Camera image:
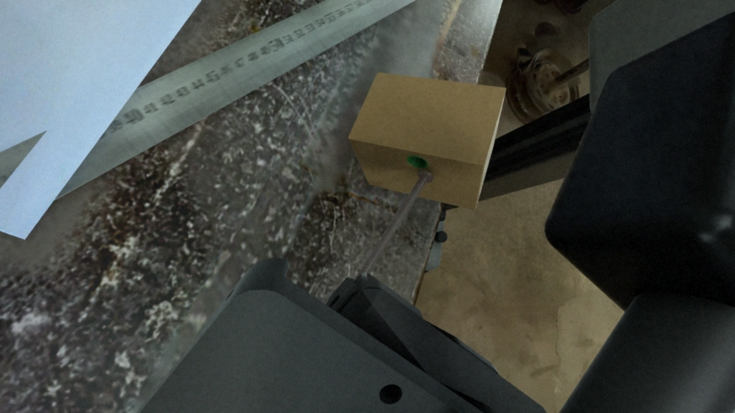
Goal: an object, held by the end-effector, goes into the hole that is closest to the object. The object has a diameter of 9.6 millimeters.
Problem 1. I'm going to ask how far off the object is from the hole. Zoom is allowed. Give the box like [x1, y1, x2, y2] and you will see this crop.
[380, 130, 480, 230]
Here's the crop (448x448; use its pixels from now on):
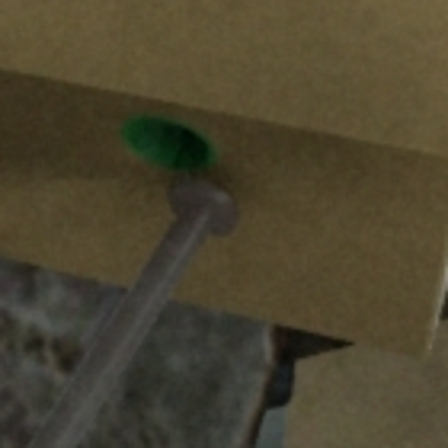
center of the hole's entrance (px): (168, 144)
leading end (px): (210, 196)
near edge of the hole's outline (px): (174, 123)
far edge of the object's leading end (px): (203, 213)
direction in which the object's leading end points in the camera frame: [0.53, -0.79, 0.31]
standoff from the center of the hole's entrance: 3 mm
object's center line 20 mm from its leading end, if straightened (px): (161, 338)
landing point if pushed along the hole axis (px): (216, 179)
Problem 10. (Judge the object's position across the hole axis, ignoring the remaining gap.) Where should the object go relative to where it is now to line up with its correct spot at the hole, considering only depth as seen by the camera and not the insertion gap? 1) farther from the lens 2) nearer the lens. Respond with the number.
2
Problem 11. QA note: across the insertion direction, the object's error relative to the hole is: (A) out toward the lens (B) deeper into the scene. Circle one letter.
B
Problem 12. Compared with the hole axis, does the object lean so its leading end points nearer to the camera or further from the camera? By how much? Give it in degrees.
further, 1.4 deg
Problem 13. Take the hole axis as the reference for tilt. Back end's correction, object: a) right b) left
a
